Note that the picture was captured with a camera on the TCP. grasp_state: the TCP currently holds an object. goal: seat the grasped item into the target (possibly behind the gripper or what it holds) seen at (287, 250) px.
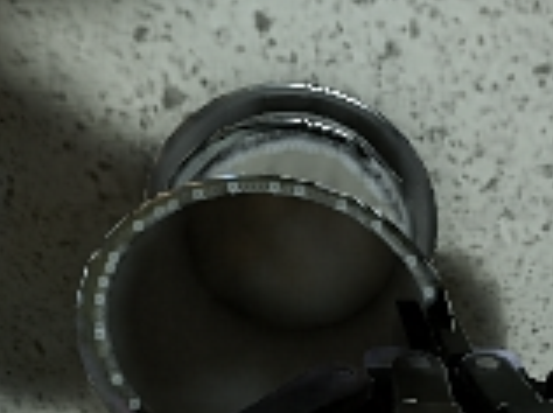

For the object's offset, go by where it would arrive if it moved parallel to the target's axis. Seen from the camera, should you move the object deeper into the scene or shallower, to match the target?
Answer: Deeper
